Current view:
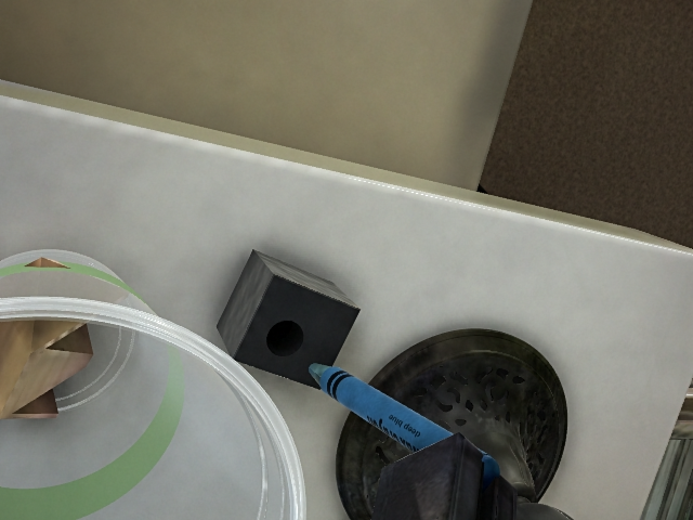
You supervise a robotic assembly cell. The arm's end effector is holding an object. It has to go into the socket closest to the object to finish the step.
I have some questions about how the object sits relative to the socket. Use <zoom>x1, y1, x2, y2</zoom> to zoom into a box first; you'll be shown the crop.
<zoom>210, 290, 370, 450</zoom>
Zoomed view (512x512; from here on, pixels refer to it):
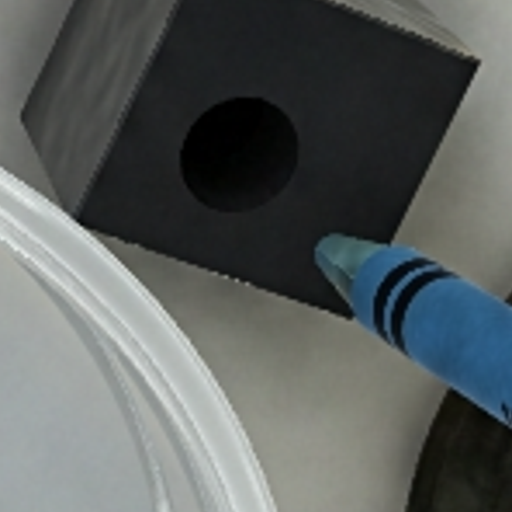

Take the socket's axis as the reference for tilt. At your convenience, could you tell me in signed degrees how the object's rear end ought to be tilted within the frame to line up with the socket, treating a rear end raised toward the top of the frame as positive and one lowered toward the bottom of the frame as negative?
-7.1°

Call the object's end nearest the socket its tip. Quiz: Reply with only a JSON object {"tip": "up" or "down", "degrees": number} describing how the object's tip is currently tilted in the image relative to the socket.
{"tip": "down", "degrees": 7.1}

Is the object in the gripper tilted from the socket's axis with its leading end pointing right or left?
Left

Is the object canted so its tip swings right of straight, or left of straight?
Left

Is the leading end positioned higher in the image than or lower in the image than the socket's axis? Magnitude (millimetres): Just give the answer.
7.1 mm lower

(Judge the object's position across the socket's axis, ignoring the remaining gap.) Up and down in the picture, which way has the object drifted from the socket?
Down

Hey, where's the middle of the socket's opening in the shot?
(240,155)

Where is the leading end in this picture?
(330,251)

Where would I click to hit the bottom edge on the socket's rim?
(241,212)

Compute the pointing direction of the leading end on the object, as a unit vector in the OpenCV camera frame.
[-0.45, -0.13, 0.88]

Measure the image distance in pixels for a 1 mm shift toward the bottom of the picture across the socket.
10.3

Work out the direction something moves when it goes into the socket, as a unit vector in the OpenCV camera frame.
[-0.33, -0.27, 0.91]

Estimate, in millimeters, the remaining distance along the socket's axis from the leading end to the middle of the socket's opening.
7.5 mm

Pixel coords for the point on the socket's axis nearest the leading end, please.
(261,186)

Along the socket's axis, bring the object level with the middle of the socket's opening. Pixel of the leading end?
(306,218)

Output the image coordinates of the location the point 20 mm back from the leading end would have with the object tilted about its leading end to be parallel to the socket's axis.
(399,349)

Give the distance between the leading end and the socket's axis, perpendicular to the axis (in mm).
9.4
